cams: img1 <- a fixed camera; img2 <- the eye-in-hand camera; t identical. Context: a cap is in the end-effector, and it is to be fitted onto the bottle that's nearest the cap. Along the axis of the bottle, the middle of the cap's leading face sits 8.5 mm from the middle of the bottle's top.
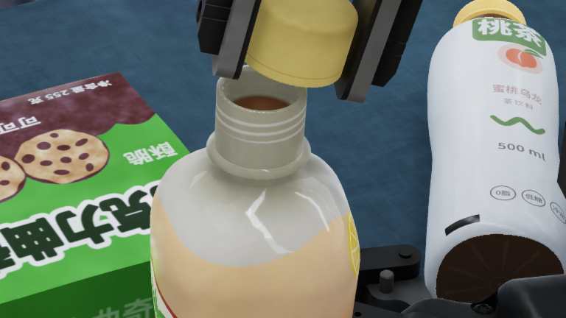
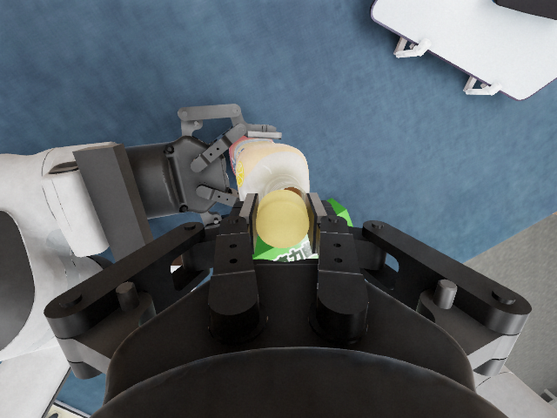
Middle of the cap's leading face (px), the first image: (289, 58)
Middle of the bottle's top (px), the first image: (262, 87)
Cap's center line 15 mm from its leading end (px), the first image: (303, 12)
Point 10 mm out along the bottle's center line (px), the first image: (263, 57)
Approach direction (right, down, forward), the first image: [-0.05, 0.82, 0.57]
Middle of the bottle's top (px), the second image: (289, 203)
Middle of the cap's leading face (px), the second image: (282, 212)
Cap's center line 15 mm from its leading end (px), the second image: (282, 223)
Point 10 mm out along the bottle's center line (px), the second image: (294, 209)
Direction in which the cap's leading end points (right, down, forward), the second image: [0.00, -0.40, 0.92]
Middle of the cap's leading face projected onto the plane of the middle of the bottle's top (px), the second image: (279, 207)
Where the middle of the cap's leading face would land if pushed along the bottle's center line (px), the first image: (287, 84)

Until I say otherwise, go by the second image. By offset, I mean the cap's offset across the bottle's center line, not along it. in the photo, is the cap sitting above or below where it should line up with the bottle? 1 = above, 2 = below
2

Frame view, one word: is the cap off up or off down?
down

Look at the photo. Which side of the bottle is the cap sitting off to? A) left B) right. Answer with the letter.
A

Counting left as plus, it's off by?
7.4 mm

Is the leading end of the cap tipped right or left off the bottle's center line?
Right

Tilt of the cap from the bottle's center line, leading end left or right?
Right

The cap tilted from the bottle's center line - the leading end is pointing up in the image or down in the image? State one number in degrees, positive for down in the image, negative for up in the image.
-2

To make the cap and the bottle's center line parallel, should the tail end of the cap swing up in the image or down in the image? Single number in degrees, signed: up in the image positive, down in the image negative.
2

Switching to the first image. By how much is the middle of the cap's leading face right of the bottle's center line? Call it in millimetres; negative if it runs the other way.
7.2

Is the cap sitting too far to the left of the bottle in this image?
No
